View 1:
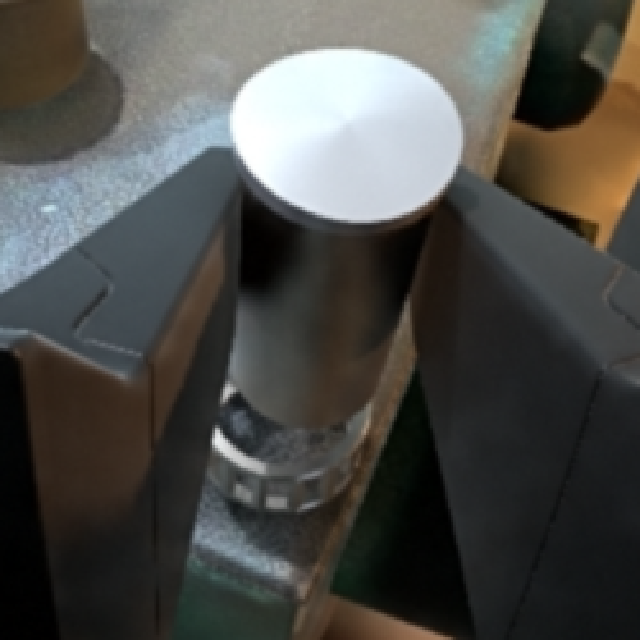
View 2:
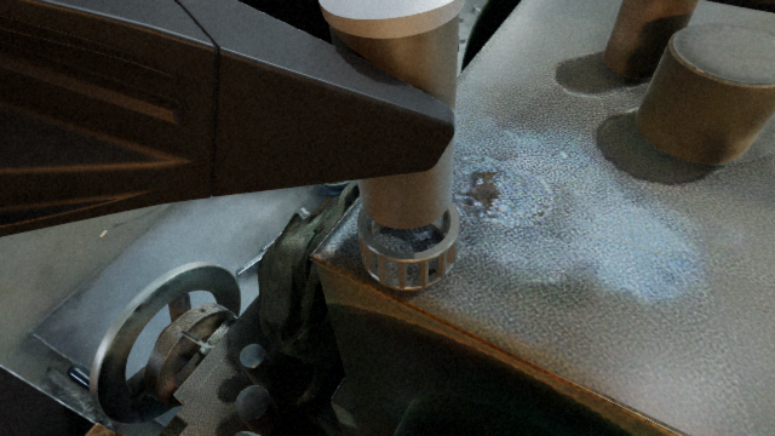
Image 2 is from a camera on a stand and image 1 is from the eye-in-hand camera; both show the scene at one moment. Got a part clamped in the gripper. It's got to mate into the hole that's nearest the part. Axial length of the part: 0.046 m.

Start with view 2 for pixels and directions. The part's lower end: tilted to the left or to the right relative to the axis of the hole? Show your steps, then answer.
Lower end at (406, 195)
30 mm back along its center line: (397, 76)
If it were straight, that would be at (405, 74)
The difference has a component of 7.3 px to the left
At about 5.9 px/mm, that's 7.3 / 5.9 = 1.2 mm
Its top leans asin(1.2 / 30) = 2° that way, so its lower end points to the right
Answer: Right
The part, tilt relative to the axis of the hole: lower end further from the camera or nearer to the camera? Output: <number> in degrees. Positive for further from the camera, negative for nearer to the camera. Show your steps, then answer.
Lower end at (406, 195)
30 mm back along its center line: (397, 76)
If it were straight, that would be at (405, 74)
The difference has a component of 1.5 px nearer to the camera
At about 3.33 px/mm, that's 1.5 / 3.33 = 0.5 mm
Its top leans asin(0.5 / 30) = 1° that way, so its lower end points further from the camera
Answer: 1
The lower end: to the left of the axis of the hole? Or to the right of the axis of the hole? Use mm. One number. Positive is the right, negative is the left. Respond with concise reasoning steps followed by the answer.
Lower end at (406, 195), hole at (408, 218)
Gap along the axis ≈ 10.9 mm
Pushed straight in, it lands at (406, 226)
Its miss has a component of 2.2 px to the left
Scale that way ≈ 4.2 px/mm
Offset = 2.2 / 4.2 = 0.5 mm
Answer: -0.5
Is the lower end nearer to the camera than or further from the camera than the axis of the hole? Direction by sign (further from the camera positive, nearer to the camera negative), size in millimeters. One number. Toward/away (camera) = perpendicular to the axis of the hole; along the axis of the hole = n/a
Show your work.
View 2: lower end at (406, 195), hole at (408, 218)
View 1: lower end at (306, 362), hole at (283, 399)
Let g be the gap along the axis, d the offset away from view 2's camera, and s the offset to the right in view 2
s ≈ -0.5 mm
In view 2 it looks 5.1 mm out along the axis: 0.65 g + 0.76 d = 5.1
In view 1 it looks 2.5 mm across the axis (right is positive): -0.98 d - 0.18 s = 2.5
Solving: g = 10.7 mm, d = -2.5 mm
Answer: -2.5
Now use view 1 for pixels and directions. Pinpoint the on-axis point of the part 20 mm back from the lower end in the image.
(321, 278)
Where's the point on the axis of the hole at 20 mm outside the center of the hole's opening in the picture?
(291, 322)
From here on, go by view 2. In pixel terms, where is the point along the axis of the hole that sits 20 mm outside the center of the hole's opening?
(408, 156)
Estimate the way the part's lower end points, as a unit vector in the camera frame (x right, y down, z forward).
[0.08, 0.63, 0.77]
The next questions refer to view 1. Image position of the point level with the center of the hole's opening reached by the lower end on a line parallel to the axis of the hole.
(301, 401)
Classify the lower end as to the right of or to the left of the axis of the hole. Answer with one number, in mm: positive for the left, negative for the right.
-2.5
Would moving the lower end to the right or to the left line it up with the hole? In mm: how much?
Left, 2.5 mm
